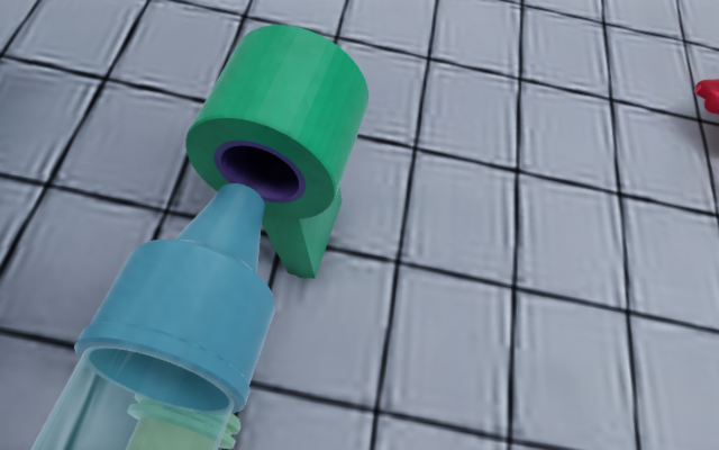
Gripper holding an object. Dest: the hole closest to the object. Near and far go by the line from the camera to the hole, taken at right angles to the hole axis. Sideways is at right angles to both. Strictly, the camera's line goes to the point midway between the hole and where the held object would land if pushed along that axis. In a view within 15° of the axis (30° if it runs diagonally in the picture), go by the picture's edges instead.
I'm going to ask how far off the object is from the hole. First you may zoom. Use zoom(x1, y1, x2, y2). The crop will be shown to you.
zoom(90, 110, 370, 390)
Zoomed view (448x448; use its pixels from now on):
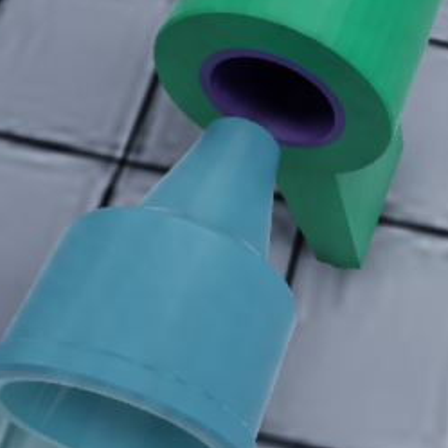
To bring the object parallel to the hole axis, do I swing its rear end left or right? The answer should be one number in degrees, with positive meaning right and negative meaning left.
-1
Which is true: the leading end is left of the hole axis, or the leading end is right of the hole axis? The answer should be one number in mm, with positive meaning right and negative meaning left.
-1.3
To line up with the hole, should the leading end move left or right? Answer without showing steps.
right
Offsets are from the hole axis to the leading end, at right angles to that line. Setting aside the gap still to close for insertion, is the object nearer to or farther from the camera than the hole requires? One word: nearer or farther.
farther
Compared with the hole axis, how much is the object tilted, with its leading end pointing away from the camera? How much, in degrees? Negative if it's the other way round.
3
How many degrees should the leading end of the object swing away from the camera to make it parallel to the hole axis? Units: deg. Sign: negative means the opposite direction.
-3
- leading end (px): (245, 137)
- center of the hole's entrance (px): (272, 101)
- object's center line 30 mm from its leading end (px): (168, 308)
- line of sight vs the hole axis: 58 degrees
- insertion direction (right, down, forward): [0.26, -0.81, 0.52]
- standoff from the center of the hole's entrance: 5.5 mm
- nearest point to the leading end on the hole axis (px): (259, 129)
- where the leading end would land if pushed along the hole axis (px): (259, 109)
